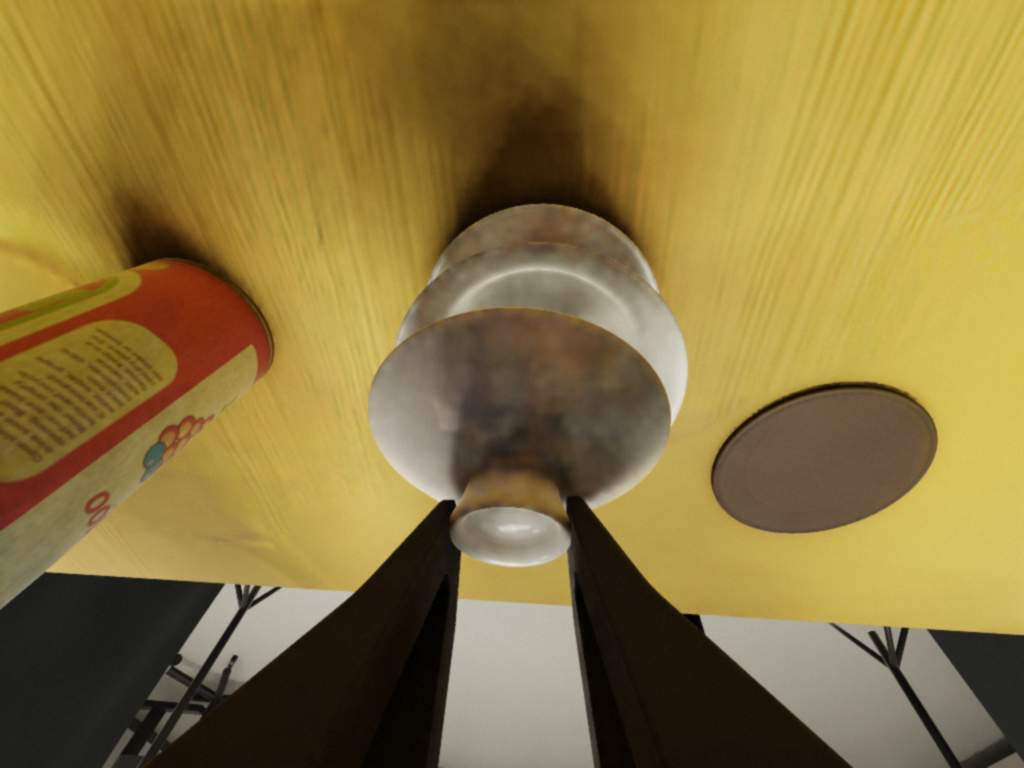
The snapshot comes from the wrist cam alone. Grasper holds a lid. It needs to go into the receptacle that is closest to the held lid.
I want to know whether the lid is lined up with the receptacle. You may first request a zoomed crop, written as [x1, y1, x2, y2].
[300, 110, 800, 610]
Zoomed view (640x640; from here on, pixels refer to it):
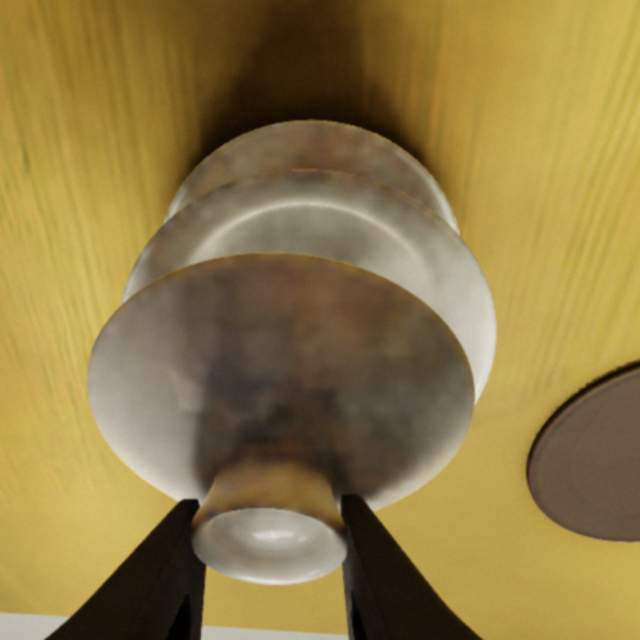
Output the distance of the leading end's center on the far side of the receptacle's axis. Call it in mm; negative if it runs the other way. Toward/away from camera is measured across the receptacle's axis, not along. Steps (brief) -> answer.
Leading end at (277, 413), receptacle at (303, 360)
Gap along the axis ≈ 22.3 mm
Pushed straight in, it lands at (284, 352)
Its miss has a component of 5.7 px nearer to the camera
Scale that way ≈ 3.52 px/mm
Offset = 5.7 / 3.52 = 1.6 mm
So: -1.6
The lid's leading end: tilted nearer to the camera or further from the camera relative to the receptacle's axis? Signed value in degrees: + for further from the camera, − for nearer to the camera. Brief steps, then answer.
Leading end at (277, 413)
20 mm back along its center line: (271, 501)
If it were straight, that would be at (268, 490)
The difference has a component of 11.1 px further from the camera
At about 4.04 px/mm, that's 11.1 / 4.04 = 2.7 mm
Its tail end leans asin(2.7 / 20) = 8° that way, so its leading end points nearer to the camera
So: -8
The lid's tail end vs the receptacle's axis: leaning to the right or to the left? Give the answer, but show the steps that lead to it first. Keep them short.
Leading end at (277, 413)
20 mm back along its center line: (271, 501)
If it were straight, that would be at (268, 490)
The difference has a component of 3.4 px to the right
At about 5.92 px/mm, that's 3.4 / 5.92 = 0.6 mm
Its tail end leans asin(0.6 / 20) = 2° that way, so its leading end points to the left
So: Right
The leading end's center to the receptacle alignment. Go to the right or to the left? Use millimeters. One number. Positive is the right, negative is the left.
4.5
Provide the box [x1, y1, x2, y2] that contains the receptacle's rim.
[135, 185, 484, 481]
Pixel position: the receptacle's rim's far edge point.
(291, 481)
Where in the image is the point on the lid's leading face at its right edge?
(465, 426)
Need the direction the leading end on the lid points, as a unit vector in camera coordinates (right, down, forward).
[0.06, -0.66, 0.75]
